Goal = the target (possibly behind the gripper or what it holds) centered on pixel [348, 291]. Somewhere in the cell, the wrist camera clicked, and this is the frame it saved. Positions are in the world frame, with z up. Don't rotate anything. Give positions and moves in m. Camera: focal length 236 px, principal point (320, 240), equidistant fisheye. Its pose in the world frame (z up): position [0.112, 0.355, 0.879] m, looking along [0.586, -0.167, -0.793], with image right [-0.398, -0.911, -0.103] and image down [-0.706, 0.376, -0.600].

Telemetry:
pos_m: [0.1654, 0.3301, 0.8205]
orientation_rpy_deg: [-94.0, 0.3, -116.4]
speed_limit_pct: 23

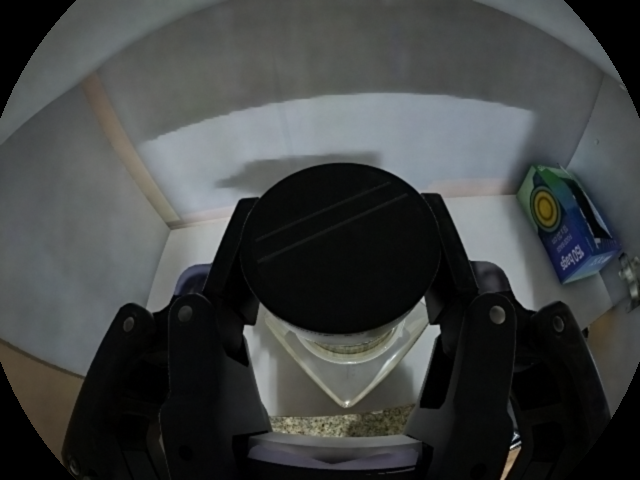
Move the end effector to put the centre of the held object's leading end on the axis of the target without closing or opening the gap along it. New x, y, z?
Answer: [0.1644, 0.3281, 0.8205]

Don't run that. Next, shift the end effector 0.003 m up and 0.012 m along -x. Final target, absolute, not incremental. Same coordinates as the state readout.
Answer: [0.1534, 0.3301, 0.8235]

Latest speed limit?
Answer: 23%
